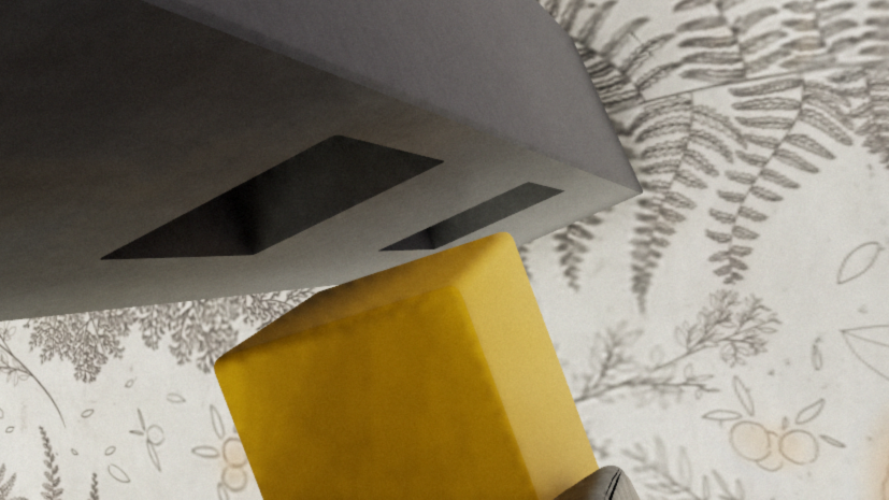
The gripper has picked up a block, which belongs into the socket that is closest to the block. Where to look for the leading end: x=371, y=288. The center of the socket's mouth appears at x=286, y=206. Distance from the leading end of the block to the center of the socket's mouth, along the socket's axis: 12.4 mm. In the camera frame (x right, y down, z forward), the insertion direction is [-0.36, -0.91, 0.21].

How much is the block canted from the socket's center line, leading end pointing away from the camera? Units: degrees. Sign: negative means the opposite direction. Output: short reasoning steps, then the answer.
If it were straight, the block would be seen about 84° from end-on
It's seen about 97° from end-on
Its rear end leans 97 - 84 = 13° further from the camera, so its leading end points nearer to the camera
=> -13
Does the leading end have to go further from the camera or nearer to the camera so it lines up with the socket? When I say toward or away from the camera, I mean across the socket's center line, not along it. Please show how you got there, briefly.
Leading end at x=371, y=288, socket at x=286, y=206
Gap along the axis ≈ 12.4 mm
Pushed straight in, it lands at x=329, y=176
Its miss has a component of 13.4 px nearer to the camera
Scale that way ≈ 2.23 px/mm
Offset = 13.4 / 2.23 = 6.0 mm
=> Further
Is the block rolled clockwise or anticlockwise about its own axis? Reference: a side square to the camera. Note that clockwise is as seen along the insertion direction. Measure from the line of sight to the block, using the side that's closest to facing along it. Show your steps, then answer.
Across its leading end, its midline runs from x=267, y=322 to x=487, y=251
Square to the camera, that would run from x=254, y=333 to x=487, y=244
So it's rolled about 23° anticlockwise
=> Anticlockwise
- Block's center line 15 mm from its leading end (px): x=424, y=428
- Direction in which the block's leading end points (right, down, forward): [-0.35, -0.94, -0.02]
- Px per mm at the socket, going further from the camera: 2.1
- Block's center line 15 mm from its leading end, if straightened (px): x=427, y=434
